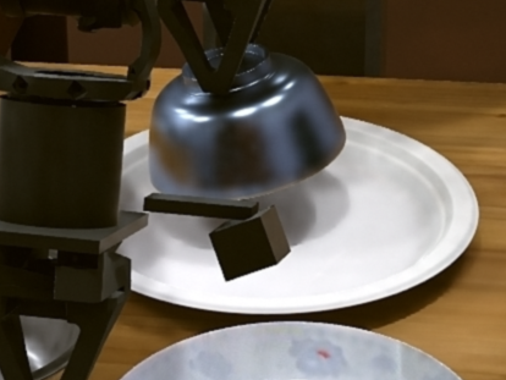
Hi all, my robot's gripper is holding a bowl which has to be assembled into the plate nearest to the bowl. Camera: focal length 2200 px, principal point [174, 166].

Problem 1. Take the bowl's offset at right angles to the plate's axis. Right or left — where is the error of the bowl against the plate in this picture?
Left
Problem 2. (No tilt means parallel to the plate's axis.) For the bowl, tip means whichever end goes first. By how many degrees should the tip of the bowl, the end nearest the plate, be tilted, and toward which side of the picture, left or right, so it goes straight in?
12° to the left
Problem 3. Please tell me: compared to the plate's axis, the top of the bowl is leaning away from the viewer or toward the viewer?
away
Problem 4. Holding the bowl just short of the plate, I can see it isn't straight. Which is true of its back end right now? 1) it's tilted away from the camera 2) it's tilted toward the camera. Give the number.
1
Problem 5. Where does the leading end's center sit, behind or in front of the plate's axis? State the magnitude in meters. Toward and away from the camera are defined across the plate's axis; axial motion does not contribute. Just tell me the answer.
behind, 0.0246 m
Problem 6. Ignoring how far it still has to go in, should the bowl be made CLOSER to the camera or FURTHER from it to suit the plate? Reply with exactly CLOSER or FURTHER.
CLOSER
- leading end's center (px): [247, 156]
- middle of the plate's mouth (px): [268, 203]
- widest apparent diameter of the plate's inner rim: 368 px
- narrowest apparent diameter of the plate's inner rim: 177 px
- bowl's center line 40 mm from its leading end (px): [232, 93]
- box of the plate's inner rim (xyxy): [86, 120, 454, 298]
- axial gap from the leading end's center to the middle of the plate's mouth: 0.0168 m
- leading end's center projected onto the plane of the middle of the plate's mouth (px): [248, 182]
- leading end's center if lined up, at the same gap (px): [268, 177]
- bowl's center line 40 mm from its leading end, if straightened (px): [247, 93]
